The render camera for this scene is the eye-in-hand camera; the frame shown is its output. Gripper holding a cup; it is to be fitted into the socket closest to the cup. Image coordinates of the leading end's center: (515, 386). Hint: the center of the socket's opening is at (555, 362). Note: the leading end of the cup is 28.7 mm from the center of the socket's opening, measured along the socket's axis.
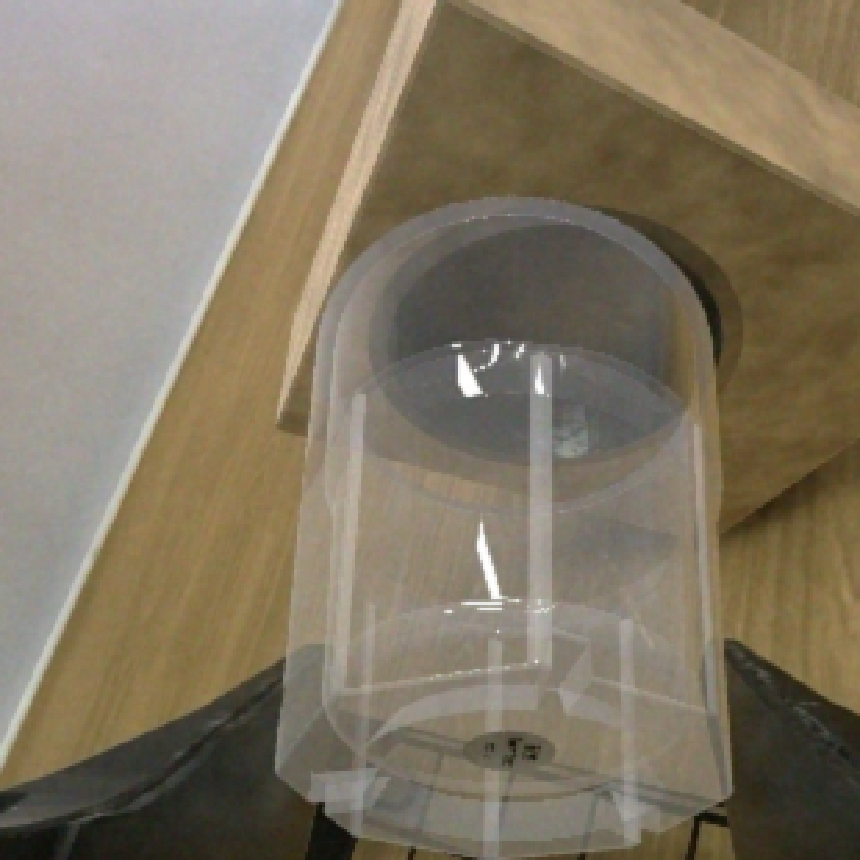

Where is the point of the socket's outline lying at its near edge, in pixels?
(556, 224)
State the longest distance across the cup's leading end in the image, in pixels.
395 px
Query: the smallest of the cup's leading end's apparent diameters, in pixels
318 px
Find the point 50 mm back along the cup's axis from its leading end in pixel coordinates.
(513, 568)
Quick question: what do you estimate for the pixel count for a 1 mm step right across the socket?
3.9
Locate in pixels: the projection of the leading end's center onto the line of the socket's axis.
(558, 452)
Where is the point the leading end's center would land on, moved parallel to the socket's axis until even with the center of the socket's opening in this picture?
(515, 289)
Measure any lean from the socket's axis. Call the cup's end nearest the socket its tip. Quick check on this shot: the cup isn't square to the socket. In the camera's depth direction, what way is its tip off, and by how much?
Away from the camera, 11°
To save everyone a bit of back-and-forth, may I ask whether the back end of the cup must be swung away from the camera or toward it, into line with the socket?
Away
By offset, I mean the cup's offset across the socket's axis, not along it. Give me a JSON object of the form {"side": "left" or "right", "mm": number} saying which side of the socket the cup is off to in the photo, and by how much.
{"side": "left", "mm": 9.4}
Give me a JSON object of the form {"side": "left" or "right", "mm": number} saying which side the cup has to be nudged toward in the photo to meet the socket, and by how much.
{"side": "right", "mm": 9.4}
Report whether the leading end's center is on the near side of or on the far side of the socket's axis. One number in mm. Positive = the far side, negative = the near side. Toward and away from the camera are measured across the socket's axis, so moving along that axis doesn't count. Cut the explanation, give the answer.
-24.9
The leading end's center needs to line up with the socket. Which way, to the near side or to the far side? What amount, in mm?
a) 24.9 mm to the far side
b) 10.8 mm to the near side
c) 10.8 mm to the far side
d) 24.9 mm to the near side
a
